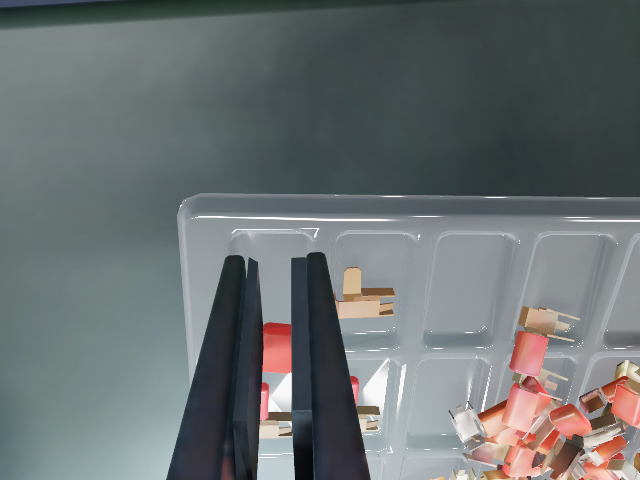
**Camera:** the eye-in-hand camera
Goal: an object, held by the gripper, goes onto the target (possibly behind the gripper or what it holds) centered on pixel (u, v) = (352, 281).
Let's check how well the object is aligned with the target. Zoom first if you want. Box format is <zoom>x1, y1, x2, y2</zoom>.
<zoom>110, 180, 410, 480</zoom>
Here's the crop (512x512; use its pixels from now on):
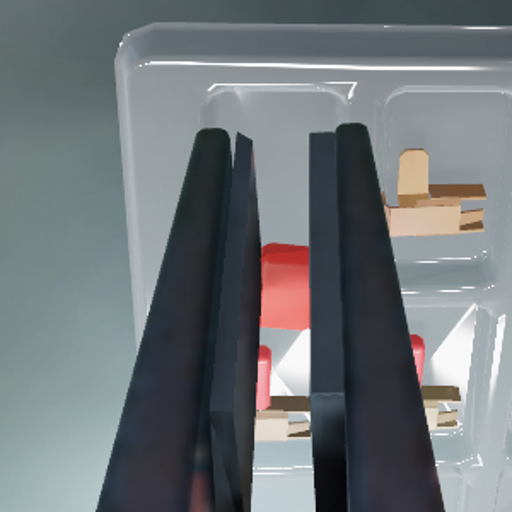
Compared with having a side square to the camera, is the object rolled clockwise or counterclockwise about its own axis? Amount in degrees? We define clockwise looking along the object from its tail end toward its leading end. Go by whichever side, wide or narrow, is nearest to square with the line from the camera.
Clockwise, 6 deg
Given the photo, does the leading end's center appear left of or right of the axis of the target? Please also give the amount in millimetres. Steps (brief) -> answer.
Leading end at (287, 274), target at (414, 172)
Gap along the axis ≈ 22.5 mm
Pushed straight on, it lands at (285, 175)
Its miss has a component of 127.9 px left
Scale that way ≈ 6.78 px/mm
Offset = 127.9 / 6.78 = 18.9 mm
=> Left, 18.9 mm
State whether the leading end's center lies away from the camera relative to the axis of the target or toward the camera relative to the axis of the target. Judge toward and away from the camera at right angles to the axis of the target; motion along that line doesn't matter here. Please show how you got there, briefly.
Leading end at (287, 274), target at (414, 172)
Gap along the axis ≈ 22.5 mm
Pushed straight on, it lands at (285, 175)
Its miss has a component of 11.1 px toward the camera
Scale that way ≈ 5.58 px/mm
Offset = 11.1 / 5.58 = 2.0 mm
=> Toward
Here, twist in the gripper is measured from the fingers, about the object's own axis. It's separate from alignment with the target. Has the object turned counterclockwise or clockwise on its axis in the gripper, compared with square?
Clockwise
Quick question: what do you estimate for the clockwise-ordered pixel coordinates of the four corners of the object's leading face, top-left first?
(261, 237), (324, 243), (312, 308), (252, 303)
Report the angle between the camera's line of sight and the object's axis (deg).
41 deg
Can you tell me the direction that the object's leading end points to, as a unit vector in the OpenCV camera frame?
[-0.04, -0.53, 0.85]
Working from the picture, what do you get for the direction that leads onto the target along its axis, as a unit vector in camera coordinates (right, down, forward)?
[-0.07, -0.51, 0.86]
